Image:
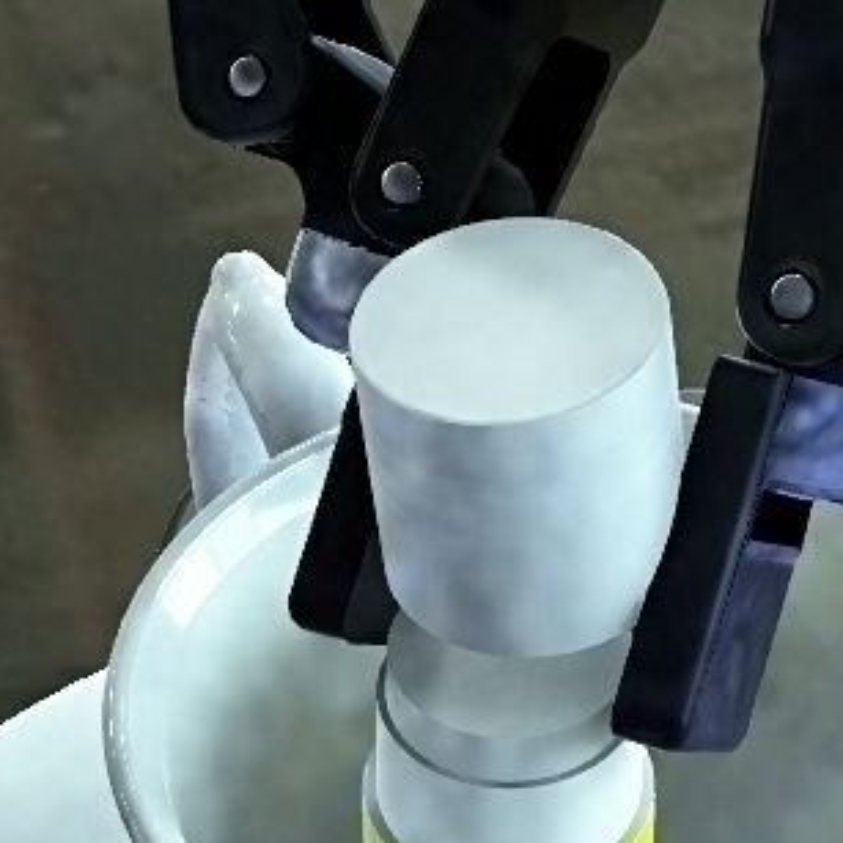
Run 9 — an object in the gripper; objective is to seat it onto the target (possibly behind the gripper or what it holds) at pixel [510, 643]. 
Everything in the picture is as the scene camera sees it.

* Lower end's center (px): [539, 547]
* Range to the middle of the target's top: 41.9 cm
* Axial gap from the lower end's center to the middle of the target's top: 12.0 mm
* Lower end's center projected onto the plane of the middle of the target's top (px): [537, 633]
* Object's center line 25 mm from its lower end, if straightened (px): [542, 358]
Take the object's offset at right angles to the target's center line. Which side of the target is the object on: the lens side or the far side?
the far side
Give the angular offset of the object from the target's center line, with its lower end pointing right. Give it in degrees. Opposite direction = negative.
6
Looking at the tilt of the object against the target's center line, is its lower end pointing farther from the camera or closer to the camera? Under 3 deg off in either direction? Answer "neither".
neither
